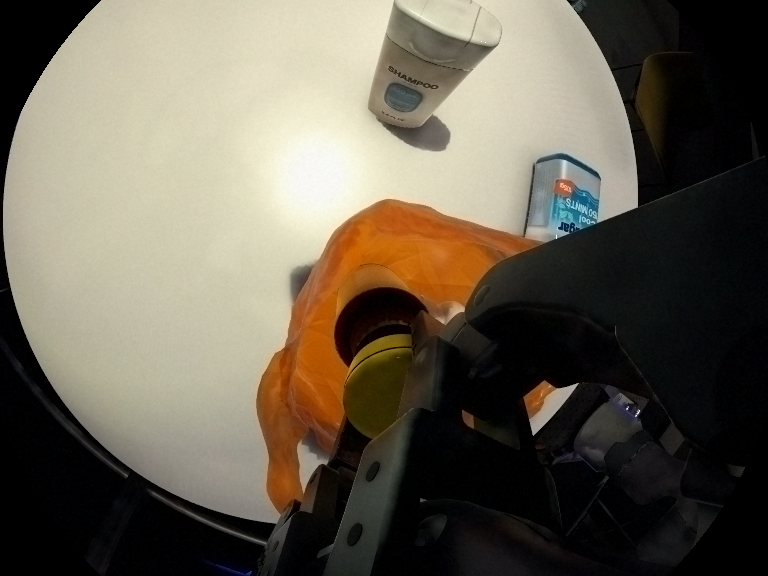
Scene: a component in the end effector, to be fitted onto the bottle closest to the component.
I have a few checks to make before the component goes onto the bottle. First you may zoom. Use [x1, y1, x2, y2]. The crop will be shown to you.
[330, 280, 500, 450]
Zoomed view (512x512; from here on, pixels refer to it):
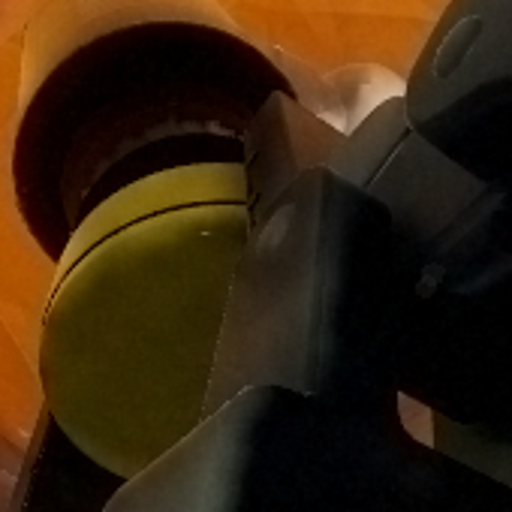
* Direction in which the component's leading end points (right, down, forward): [0.00, -0.25, 0.97]
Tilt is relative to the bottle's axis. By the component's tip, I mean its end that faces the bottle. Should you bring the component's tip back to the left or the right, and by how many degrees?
The left, 8°
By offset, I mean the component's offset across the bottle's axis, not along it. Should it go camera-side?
Yes.
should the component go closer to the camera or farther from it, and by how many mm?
closer to the camera, 2.0 mm
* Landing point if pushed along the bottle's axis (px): [194, 255]
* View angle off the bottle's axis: 30°
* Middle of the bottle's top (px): [191, 242]
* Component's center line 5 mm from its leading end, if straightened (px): [221, 329]
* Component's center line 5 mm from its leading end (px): [215, 330]
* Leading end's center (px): [213, 307]
